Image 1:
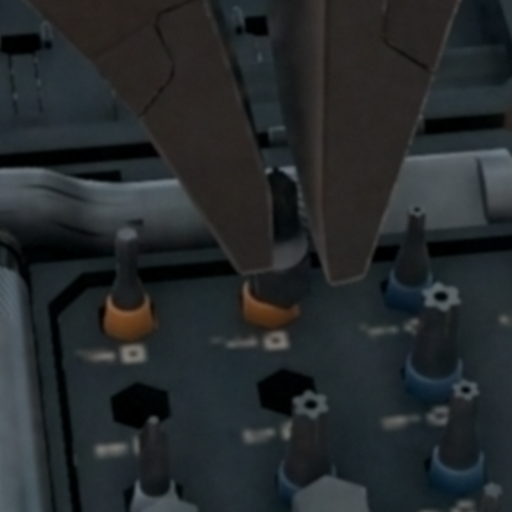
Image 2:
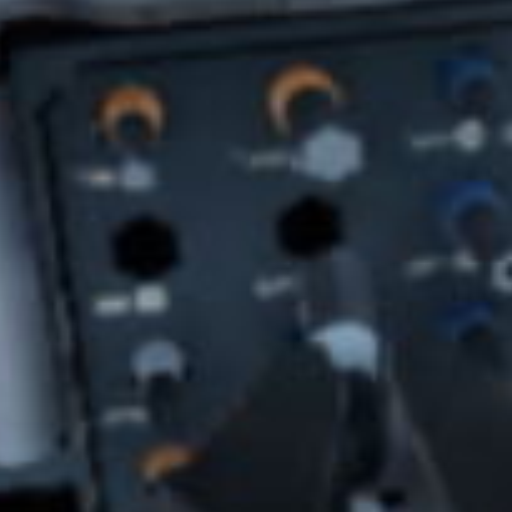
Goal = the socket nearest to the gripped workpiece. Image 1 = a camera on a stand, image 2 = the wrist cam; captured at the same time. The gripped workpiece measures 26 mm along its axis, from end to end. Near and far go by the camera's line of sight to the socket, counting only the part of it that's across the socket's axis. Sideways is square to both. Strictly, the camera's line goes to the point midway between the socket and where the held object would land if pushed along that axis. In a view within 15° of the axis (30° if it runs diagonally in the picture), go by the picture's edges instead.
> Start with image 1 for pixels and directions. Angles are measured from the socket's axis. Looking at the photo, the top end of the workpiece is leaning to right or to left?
left

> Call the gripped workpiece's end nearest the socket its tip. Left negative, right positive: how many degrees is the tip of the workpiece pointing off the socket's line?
2.3°

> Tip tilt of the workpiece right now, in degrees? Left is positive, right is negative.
-2.3°

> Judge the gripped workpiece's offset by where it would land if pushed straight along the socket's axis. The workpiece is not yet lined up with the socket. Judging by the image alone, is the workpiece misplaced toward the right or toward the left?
Toward the left

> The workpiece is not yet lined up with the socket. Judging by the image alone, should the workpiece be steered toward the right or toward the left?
Toward the right

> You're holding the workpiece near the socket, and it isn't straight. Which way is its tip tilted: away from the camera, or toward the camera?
away

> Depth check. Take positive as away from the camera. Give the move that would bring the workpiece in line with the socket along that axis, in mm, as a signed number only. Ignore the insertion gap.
-3.0

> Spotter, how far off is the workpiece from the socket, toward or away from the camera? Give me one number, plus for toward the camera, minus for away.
-3.0 mm
